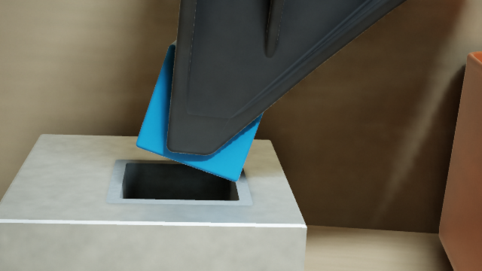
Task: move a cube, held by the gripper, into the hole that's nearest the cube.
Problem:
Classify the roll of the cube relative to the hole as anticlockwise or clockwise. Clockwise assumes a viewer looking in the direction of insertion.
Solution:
Clockwise
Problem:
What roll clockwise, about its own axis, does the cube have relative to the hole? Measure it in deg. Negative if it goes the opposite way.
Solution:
+6.9
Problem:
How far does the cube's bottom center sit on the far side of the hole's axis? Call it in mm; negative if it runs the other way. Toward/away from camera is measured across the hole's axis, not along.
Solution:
+1
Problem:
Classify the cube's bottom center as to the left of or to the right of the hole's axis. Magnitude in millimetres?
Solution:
Right, 3 mm
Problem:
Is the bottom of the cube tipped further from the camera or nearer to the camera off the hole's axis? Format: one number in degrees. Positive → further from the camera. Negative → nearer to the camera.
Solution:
-1.3
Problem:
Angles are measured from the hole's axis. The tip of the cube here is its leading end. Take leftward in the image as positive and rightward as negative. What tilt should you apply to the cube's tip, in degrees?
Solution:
-17.1°
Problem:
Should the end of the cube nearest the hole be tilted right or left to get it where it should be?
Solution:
right
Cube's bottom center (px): (190, 152)
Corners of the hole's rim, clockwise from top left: (126, 162), (231, 165), (239, 200), (119, 198)
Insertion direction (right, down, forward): [-0.05, 0.96, 0.26]
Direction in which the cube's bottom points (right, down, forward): [-0.34, 0.92, 0.21]
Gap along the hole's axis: 8 mm
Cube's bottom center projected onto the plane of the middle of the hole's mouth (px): (189, 180)
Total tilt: 17.2°
